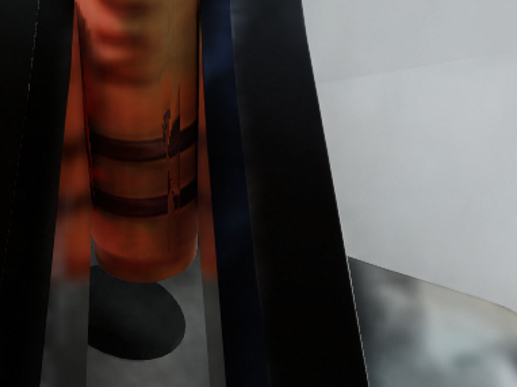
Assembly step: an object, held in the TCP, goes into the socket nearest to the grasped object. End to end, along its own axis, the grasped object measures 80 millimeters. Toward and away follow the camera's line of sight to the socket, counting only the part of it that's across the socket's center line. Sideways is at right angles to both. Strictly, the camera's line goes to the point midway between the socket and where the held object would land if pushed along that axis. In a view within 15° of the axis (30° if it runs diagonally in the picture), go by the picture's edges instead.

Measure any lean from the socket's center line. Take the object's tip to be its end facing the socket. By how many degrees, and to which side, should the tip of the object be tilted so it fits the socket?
19° to the left
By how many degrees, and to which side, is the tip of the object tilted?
19° to the right
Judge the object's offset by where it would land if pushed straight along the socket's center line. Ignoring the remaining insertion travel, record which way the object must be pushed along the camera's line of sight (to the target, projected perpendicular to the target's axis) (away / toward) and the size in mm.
Toward, 2.0 mm
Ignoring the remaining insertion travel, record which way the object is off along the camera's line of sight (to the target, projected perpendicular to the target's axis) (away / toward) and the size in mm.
Away, 2.0 mm
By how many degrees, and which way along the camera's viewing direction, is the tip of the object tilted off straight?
9° away from the camera
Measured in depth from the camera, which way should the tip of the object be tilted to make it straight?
Toward the camera
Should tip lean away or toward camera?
toward
